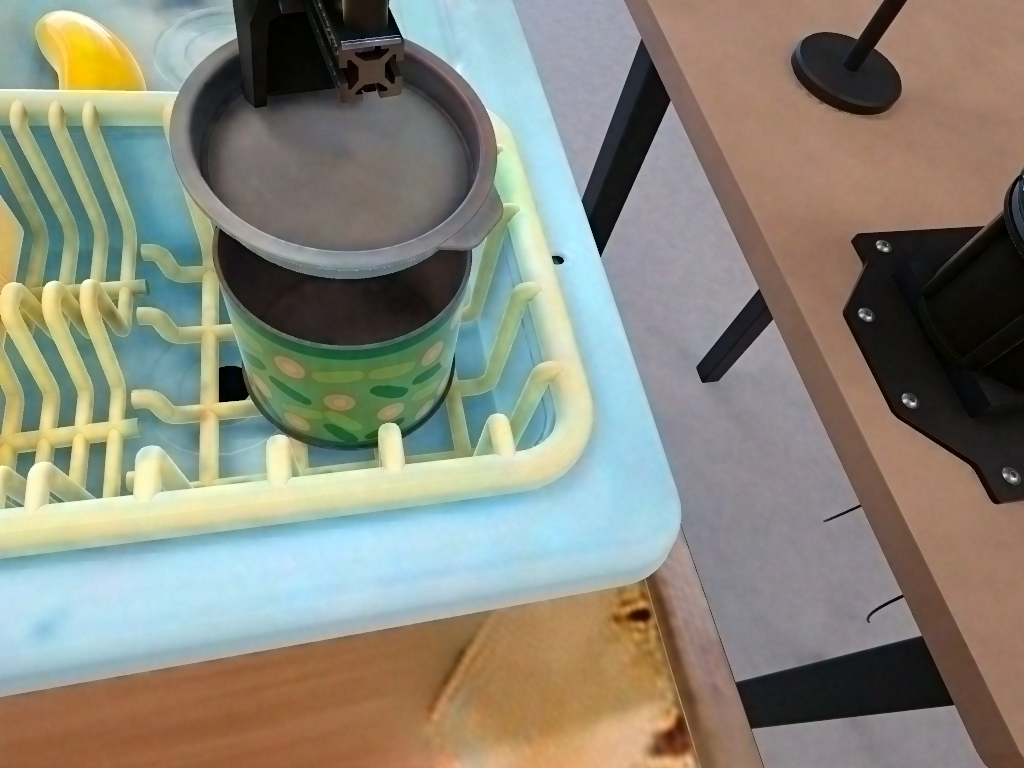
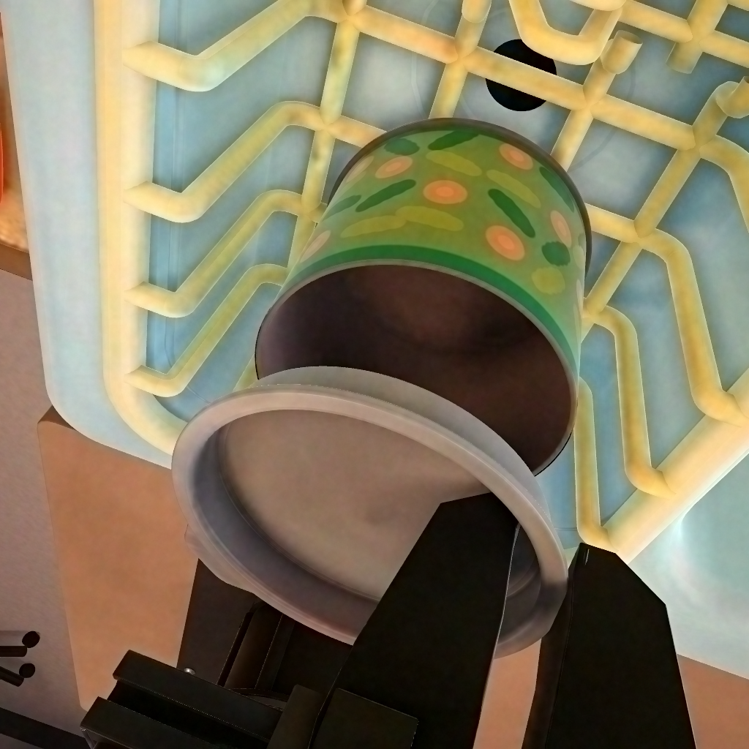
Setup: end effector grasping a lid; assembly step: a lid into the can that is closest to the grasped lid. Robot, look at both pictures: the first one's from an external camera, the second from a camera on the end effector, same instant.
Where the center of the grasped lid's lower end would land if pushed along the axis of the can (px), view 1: (346, 245)
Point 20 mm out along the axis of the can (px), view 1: (344, 185)
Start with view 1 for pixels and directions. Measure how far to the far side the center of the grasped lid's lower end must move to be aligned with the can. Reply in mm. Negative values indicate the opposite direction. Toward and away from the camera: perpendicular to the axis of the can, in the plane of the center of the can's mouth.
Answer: 0
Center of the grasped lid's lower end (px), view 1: (342, 166)
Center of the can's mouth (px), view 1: (347, 244)
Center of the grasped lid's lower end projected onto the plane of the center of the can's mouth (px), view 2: (407, 394)
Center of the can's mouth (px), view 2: (408, 396)
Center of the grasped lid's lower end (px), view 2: (375, 499)
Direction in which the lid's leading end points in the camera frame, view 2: [0.32, -0.63, 0.71]
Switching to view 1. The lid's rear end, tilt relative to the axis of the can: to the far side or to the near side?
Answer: Near side
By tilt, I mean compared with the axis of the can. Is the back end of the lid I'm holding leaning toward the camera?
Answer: Yes.
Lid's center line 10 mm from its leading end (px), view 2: (355, 546)
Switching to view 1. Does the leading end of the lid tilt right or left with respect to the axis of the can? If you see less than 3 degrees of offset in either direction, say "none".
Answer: none
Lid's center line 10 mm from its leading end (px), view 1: (341, 132)
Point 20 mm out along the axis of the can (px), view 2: (385, 473)
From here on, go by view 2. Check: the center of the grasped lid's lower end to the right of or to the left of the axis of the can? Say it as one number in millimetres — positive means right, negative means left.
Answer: 0
